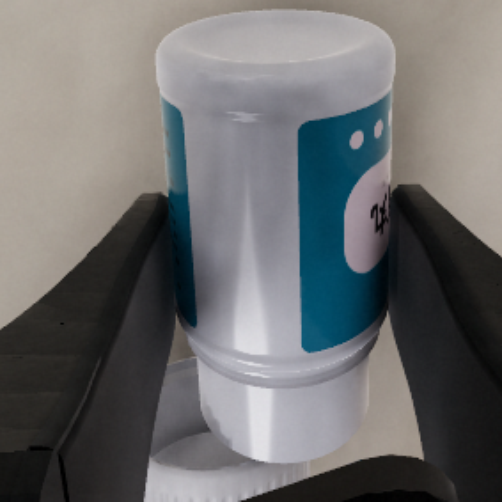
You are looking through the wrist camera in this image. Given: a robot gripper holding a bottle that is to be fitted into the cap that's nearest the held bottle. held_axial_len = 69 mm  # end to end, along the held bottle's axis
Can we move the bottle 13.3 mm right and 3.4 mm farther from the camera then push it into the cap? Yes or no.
No. That move goes the wrong way. Swing the bottle's tail end 10.3° farther from the camera, pivoting on its leading end. Move the bottle 13.3 mm left and 3.4 mm farther from the camera. Then guide it straight in.
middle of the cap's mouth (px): (213,404)
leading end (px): (284,391)
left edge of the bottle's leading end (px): (200,396)
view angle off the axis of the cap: 56.9°
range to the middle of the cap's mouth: 14.7 cm
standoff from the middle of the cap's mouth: 4.2 mm
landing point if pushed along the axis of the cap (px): (284,412)
